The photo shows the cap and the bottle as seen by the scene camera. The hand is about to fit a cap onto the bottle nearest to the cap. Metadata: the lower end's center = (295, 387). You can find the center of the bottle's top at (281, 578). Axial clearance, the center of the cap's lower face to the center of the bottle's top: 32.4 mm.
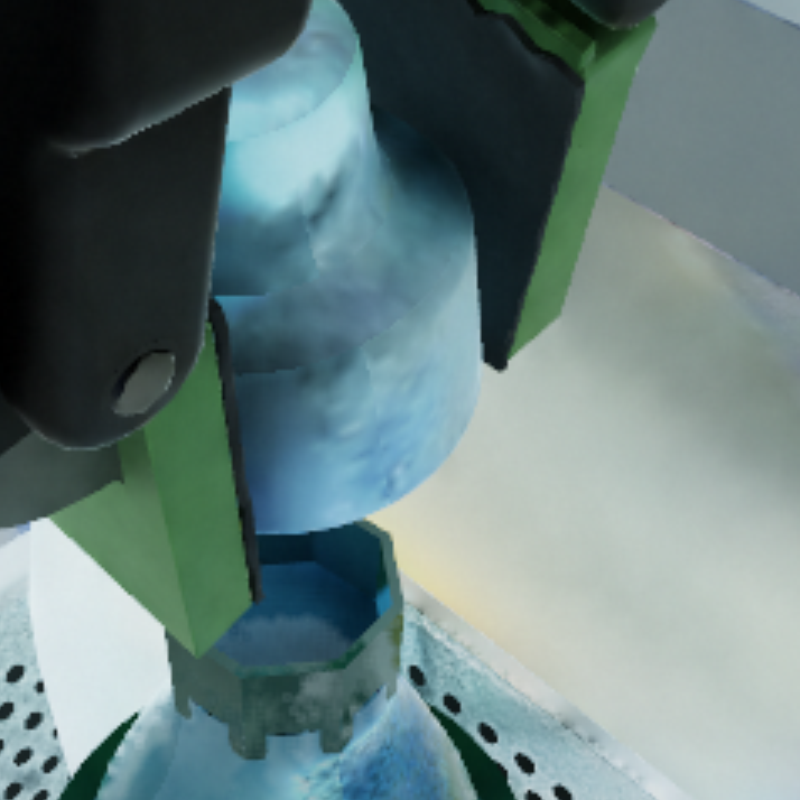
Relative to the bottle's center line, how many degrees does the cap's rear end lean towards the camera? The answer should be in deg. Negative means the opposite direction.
8
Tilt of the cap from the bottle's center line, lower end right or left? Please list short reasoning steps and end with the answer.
Lower end at (295, 387)
30 mm back along its center line: (235, 114)
If it were straight, that would be at (293, 80)
The difference has a component of 57.9 px left
At about 13.65 px/mm, that's 57.9 / 13.65 = 4.2 mm
Its rear end leans asin(4.2 / 30) = 8° that way, so its lower end points right
Final answer: Right
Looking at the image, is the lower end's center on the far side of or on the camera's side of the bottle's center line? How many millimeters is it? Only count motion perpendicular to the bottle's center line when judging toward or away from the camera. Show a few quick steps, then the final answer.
Lower end at (295, 387), bottle at (281, 578)
Gap along the axis ≈ 32.4 mm
Pushed straight on, it lands at (297, 604)
Its miss has a component of 26.1 px towards the camera
Scale that way ≈ 6.75 px/mm
Offset = 26.1 / 6.75 = 3.9 mm
Final answer: Camera's side, 3.9 mm
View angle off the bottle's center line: 40°
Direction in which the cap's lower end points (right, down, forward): [0.08, 0.50, 0.86]
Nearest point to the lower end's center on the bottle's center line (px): (276, 359)
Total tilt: 11°
